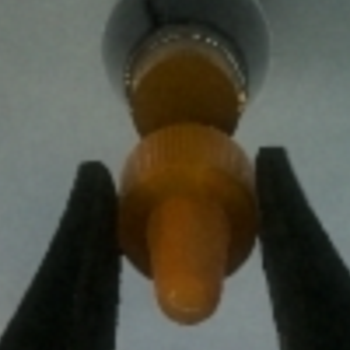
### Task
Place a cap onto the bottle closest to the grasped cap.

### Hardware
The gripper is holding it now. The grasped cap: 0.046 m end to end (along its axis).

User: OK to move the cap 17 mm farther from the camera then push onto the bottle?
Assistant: No. That move goes the wrong way. Swing the cap's back end 4.9° closer to the camera, pivoting on its leading end. Move the cap 17 mm closer to the camera. Then push it straight on.
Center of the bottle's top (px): (185, 109)
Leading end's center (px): (187, 185)
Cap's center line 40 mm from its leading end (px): (188, 288)
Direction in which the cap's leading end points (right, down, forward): [-0.04, -0.32, 0.95]
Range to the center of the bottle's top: 16.6 cm
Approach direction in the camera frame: [-0.03, -0.24, 0.97]
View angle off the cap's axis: 26.9°
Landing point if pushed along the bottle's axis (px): (187, 178)
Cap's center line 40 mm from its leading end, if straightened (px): (187, 271)
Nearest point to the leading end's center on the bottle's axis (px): (185, 115)
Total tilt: 5.0°
